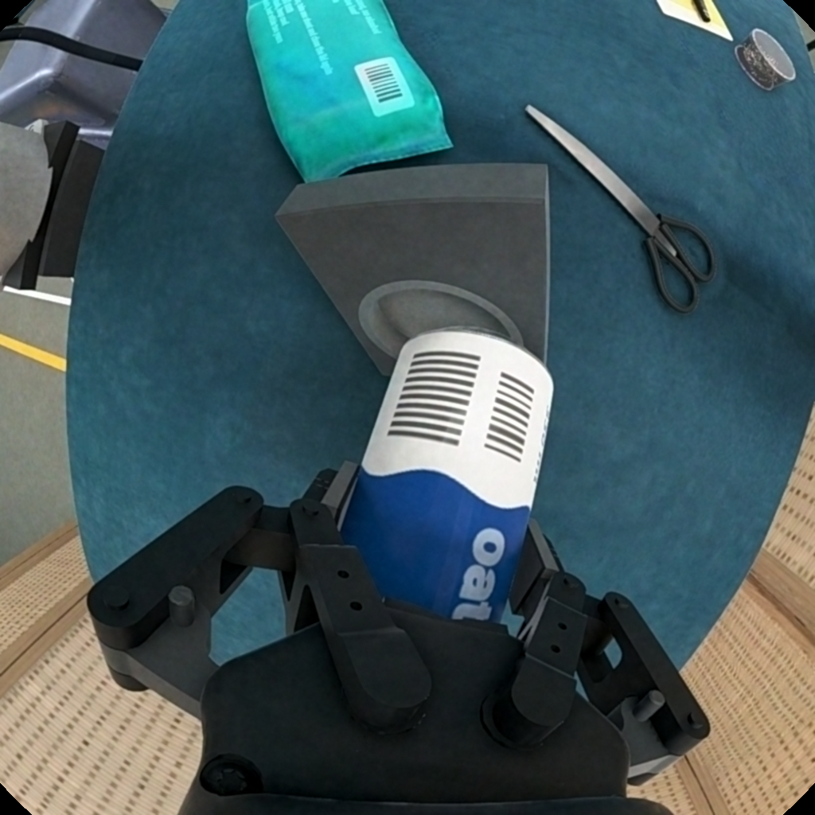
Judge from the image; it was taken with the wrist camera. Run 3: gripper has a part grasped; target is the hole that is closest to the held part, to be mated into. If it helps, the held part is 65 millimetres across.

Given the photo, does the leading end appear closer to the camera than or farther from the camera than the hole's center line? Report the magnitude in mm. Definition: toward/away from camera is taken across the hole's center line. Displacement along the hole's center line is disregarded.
Closer, 4.1 mm

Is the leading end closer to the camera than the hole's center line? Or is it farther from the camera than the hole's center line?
Closer

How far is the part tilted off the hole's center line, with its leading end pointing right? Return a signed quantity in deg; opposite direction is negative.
1

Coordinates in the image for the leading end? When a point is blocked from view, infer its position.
(479, 361)

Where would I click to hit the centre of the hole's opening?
(439, 337)

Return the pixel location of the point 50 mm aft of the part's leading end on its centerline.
(449, 473)

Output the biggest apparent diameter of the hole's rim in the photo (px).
149 px

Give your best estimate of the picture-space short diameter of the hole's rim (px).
78 px

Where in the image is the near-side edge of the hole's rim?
(446, 292)

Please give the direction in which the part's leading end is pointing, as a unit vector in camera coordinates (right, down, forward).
[0.29, -0.89, 0.34]

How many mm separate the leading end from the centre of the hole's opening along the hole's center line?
8.5 mm

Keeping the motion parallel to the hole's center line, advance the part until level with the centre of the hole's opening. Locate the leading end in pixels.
(483, 344)
